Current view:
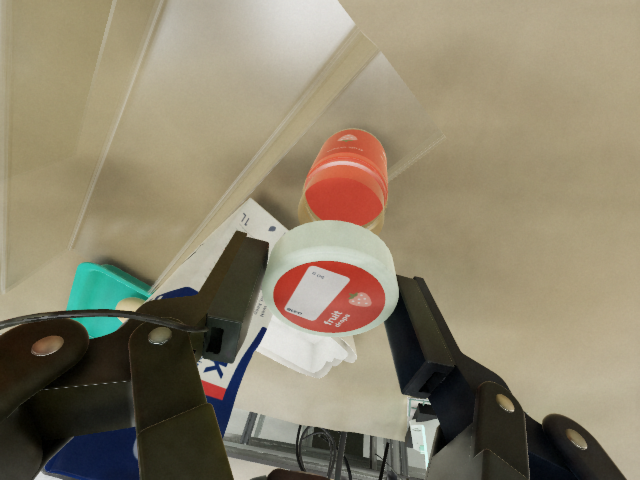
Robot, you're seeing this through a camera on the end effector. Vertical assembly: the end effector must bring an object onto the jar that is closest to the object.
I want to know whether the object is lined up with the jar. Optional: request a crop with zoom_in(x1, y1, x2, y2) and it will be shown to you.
zoom_in(200, 100, 410, 310)
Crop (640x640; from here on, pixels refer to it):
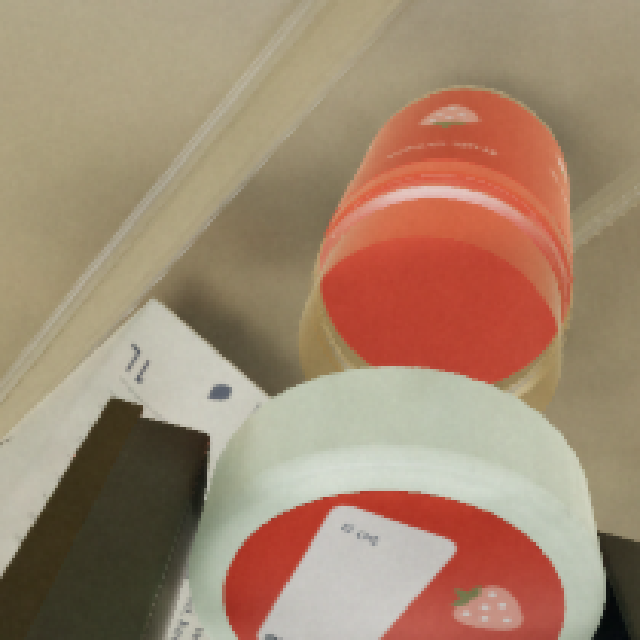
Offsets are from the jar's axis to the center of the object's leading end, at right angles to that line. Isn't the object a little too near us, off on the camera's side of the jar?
No
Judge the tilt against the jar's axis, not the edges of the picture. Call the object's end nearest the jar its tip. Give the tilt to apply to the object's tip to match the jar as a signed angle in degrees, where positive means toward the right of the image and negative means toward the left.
+6°
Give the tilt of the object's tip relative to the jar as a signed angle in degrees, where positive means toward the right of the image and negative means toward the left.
-6°
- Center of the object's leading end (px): (397, 517)
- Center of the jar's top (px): (426, 360)
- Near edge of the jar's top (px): (450, 238)
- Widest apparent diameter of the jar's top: 266 px
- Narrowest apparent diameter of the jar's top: 222 px
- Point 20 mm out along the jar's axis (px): (412, 428)
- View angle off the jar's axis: 34°
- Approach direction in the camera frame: [0.17, -0.61, 0.77]
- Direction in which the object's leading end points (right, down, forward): [0.06, -0.63, 0.78]
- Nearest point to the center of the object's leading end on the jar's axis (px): (398, 496)
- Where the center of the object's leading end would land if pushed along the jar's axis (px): (424, 380)
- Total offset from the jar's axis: 0.0044 m
